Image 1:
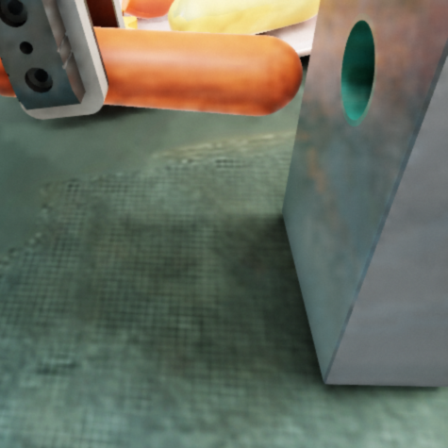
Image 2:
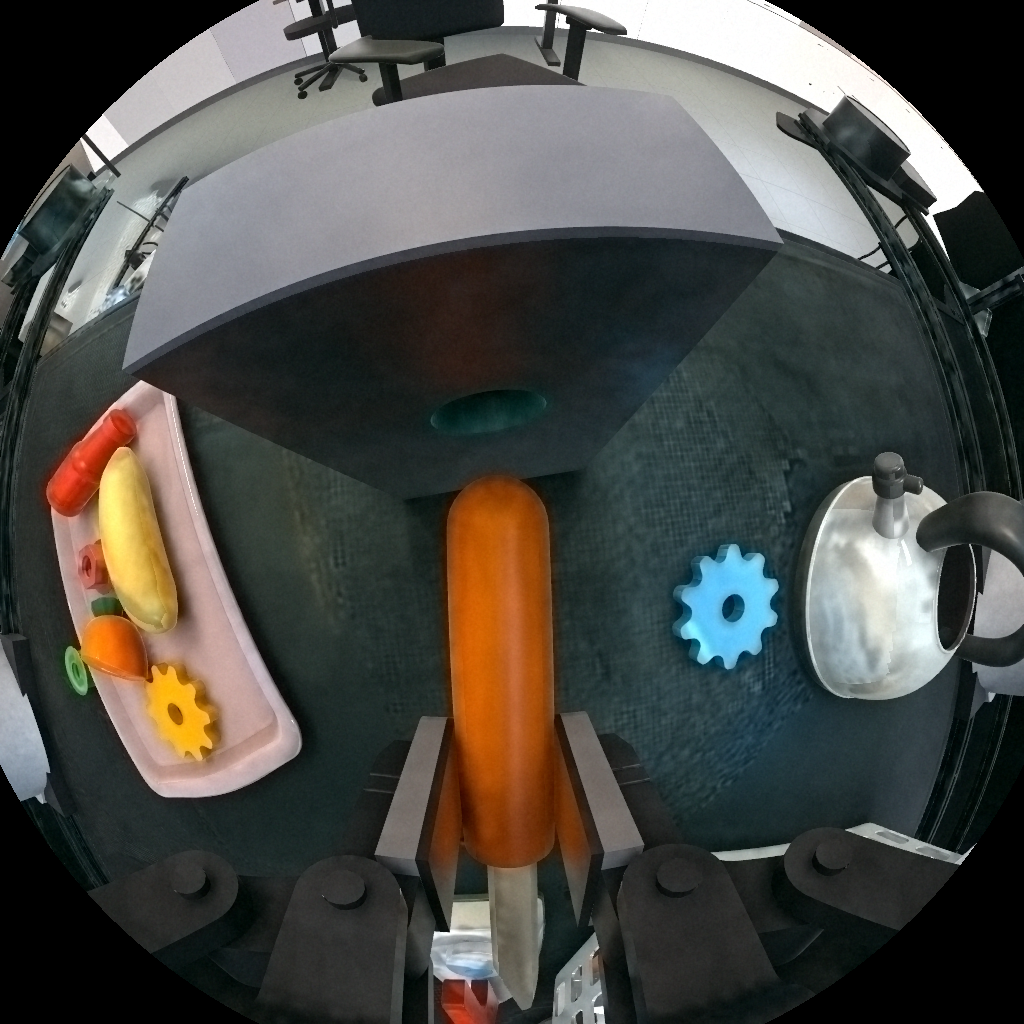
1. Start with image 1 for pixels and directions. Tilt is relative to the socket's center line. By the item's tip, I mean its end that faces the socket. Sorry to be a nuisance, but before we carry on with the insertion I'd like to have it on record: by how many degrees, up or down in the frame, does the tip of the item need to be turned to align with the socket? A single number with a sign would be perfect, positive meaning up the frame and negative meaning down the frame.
+7°
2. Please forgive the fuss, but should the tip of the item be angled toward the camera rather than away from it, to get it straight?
No
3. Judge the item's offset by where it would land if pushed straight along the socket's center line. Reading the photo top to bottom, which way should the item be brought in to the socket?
Toward the top
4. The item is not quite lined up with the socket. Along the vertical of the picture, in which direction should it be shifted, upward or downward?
Upward
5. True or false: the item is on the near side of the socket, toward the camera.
False
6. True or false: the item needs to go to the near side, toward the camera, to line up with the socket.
True
